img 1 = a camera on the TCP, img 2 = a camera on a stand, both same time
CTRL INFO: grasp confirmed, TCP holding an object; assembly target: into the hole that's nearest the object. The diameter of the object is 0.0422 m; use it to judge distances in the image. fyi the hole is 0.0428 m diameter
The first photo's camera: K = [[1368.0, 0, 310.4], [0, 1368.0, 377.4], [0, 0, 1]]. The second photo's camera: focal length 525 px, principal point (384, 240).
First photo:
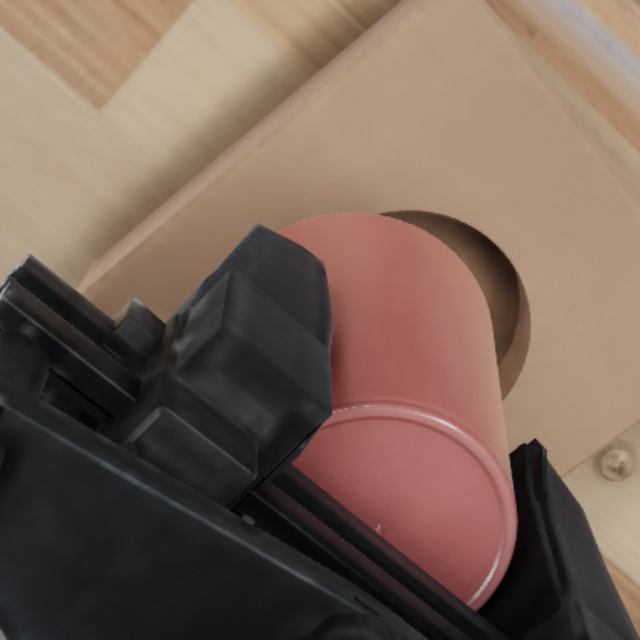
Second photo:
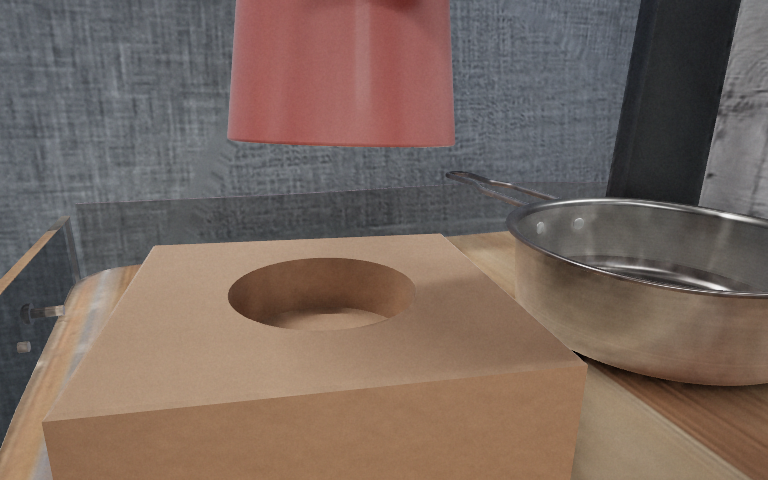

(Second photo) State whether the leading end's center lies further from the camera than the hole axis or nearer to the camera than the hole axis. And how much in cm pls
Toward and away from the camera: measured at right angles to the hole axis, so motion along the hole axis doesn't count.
1.29 cm nearer
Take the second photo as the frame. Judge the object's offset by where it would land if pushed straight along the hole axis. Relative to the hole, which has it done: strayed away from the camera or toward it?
toward
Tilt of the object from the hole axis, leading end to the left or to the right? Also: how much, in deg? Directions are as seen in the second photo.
1° left
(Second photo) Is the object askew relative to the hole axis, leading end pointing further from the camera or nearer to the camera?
nearer
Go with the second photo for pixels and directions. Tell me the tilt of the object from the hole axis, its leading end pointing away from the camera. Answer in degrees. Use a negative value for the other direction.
-5
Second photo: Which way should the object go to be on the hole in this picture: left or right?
left
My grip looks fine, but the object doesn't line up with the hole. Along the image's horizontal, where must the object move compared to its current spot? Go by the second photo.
To the left of it.
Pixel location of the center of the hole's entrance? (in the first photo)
(406, 331)
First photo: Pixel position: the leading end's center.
(349, 349)
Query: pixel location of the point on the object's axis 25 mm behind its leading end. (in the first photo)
(359, 424)
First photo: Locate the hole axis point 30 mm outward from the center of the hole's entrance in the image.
(417, 392)
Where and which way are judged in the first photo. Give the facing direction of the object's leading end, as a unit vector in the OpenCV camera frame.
[-0.03, -0.41, 0.91]
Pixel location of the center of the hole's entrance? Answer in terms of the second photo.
(323, 288)
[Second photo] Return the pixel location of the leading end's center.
(343, 142)
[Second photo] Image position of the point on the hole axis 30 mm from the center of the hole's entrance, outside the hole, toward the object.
(322, 158)
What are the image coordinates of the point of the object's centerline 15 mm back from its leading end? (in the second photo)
(344, 59)
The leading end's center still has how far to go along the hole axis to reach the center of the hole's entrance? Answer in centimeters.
3.50 cm
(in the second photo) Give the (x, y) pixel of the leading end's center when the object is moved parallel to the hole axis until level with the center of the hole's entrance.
(343, 311)
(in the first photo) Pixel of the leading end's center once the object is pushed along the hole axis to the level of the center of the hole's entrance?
(346, 284)
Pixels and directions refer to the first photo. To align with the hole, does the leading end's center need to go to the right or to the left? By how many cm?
0.93 cm right
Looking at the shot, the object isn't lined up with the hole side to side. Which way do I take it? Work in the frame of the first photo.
Right
